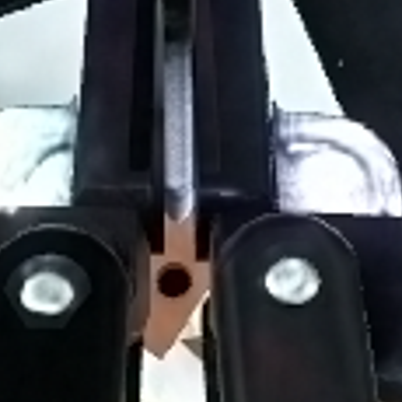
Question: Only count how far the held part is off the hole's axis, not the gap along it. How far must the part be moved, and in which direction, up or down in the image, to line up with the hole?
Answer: 14 mm down
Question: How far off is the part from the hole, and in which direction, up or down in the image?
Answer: 14 mm up
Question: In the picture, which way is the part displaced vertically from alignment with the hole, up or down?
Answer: Up
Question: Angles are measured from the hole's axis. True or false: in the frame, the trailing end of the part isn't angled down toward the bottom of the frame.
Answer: True
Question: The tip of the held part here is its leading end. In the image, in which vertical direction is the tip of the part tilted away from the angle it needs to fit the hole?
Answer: Down
